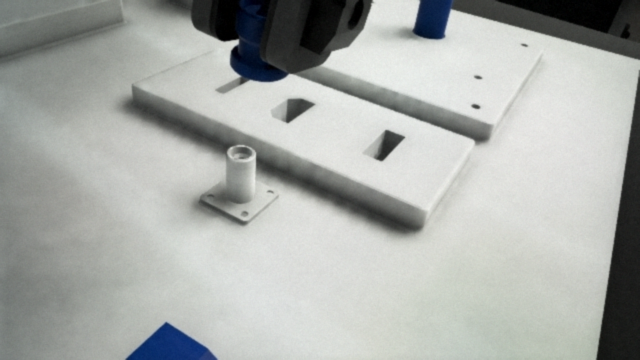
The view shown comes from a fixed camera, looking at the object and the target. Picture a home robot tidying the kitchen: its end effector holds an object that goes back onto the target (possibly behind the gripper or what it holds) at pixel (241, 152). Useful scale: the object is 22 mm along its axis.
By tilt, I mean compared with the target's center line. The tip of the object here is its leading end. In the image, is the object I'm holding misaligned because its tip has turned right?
No
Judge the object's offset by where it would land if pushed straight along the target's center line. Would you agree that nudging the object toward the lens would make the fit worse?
Yes
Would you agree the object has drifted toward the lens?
Yes
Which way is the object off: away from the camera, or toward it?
toward
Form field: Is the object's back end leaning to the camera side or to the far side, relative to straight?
The back end leans 4° to the camera side.
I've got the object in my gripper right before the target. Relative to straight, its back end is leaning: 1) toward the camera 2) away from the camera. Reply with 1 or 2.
1
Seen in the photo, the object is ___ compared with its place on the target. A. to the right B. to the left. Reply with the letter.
A
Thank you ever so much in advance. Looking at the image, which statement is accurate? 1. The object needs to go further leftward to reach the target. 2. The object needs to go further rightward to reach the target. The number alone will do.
1
